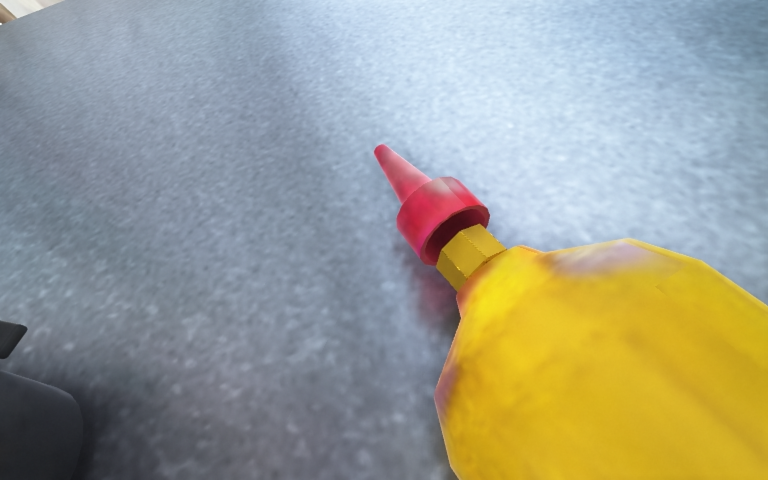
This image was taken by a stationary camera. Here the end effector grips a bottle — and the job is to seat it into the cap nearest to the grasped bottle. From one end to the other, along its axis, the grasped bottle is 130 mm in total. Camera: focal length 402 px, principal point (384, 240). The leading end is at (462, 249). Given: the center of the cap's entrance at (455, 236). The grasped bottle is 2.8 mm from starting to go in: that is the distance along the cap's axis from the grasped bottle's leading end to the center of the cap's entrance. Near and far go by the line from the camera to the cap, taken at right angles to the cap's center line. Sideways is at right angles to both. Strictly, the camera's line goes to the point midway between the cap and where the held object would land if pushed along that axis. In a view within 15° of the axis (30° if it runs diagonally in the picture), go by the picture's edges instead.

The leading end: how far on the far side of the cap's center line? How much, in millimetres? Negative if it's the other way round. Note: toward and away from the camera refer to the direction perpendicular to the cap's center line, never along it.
2

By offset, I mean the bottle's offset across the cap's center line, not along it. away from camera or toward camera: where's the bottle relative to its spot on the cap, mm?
away from camera, 2 mm

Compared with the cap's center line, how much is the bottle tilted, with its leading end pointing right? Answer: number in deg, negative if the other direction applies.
-4
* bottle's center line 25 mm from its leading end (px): (540, 329)
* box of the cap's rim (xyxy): [424, 209, 484, 261]
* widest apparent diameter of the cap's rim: 72 px
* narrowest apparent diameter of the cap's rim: 35 px
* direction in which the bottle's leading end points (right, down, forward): [-0.52, -0.64, 0.57]
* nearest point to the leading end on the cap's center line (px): (461, 244)
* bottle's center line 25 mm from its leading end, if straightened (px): (532, 335)
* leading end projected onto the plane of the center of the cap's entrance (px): (455, 241)
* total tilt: 4°
